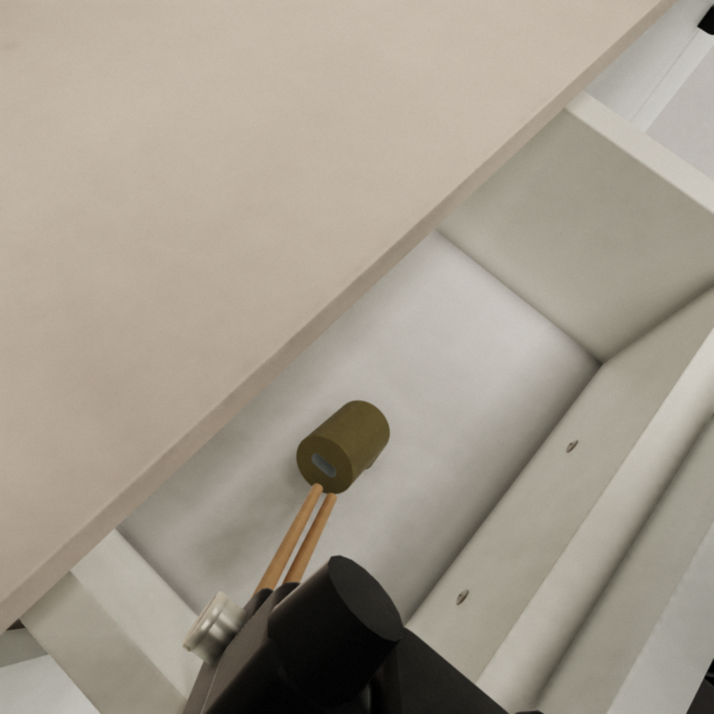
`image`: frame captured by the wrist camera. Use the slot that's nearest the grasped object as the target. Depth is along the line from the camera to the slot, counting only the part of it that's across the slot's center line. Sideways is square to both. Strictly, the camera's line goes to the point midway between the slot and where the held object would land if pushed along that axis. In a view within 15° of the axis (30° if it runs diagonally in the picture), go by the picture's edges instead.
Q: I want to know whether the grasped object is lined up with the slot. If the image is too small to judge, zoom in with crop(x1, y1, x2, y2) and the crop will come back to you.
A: crop(260, 410, 400, 550)
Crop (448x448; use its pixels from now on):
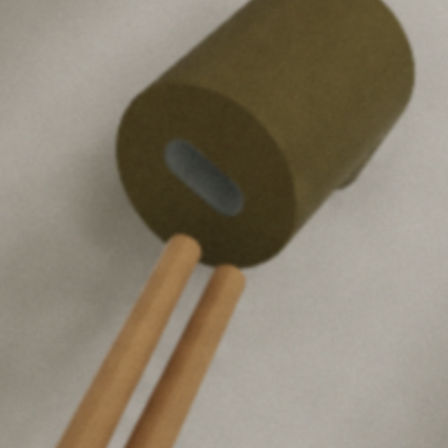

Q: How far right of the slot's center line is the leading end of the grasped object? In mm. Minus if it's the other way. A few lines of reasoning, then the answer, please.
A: Leading end at (209, 259), slot at (203, 177)
Gap along the axis ≈ 16.2 mm
Pushed straight in, it lands at (264, 200)
Its miss has a component of 59.3 px right
Scale that way ≈ 6.95 px/mm
Offset = 59.3 / 6.95 = 8.5 mm
Answer: 8.5

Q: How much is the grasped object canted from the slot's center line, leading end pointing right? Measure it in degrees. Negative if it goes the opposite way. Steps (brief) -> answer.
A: Leading end at (209, 259)
30 mm back along its center line: (131, 416)
If it were straight, that would be at (87, 388)
The difference has a component of 50.7 px right
At about 8.31 px/mm, that's 50.7 / 8.31 = 6.1 mm
Its rear end leans asin(6.1 / 30) = 12° that way, so its leading end points left
Answer: -12
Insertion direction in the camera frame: [0.45, -0.32, 0.83]
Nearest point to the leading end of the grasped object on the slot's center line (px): (145, 234)
